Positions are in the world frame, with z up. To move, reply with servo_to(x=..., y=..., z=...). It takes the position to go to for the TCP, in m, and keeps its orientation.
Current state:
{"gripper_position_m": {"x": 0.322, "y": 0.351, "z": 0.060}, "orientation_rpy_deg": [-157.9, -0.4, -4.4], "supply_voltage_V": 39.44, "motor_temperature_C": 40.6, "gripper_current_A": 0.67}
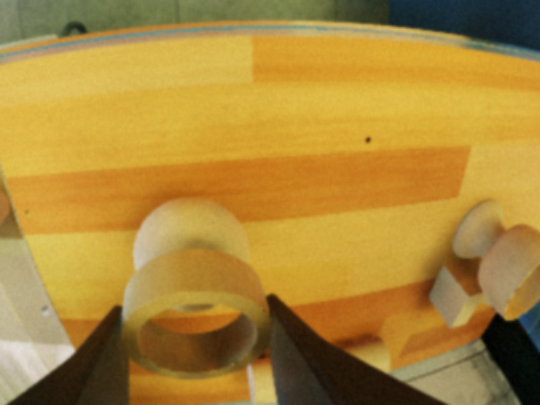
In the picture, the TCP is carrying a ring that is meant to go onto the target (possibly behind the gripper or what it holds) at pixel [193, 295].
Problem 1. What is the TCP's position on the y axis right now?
0.351
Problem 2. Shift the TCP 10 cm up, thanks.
servo_to(x=0.322, y=0.351, z=0.160)
